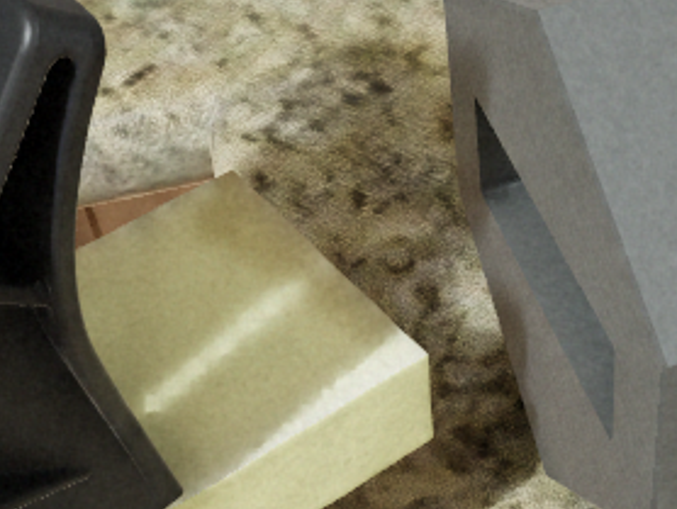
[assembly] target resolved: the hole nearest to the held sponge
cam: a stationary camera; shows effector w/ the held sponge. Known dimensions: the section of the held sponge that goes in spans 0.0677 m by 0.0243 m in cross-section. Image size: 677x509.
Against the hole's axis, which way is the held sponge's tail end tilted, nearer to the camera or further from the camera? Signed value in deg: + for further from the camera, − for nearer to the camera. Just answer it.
-15

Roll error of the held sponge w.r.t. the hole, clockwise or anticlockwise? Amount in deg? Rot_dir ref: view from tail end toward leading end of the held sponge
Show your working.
Across its leading end, its midline runs from [241, 209] to [433, 397]
Matched to the hole, that would run from [240, 203] to [433, 403]
So it's rolled about 3° anticlockwise
So: Anticlockwise, 3°

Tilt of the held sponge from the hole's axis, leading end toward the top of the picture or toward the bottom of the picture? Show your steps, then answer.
Leading end at [330, 297]
30 mm back along its center line: [201, 368]
If it were straight, that would be at [184, 341]
The difference has a component of 31.0 px toward the bottom of the picture
At about 5.17 px/mm, that's 31.0 / 5.17 = 6.0 mm
Its tail end leans asin(6.0 / 30) = 12° that way, so its leading end points toward the top of the picture
So: Up

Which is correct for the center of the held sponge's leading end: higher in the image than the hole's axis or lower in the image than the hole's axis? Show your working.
Leading end at [330, 297], hole at [540, 261]
Gap along the axis ≈ 41.4 mm
Pushed straight in, it lands at [524, 237]
Its miss has a component of 27.5 px toward the top of the picture
Scale that way ≈ 4.97 px/mm
Offset = 27.5 / 4.97 = 5.5 mm
So: Higher

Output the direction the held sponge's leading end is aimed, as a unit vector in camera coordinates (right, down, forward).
[0.80, -0.45, 0.40]

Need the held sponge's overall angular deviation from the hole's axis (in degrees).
19°
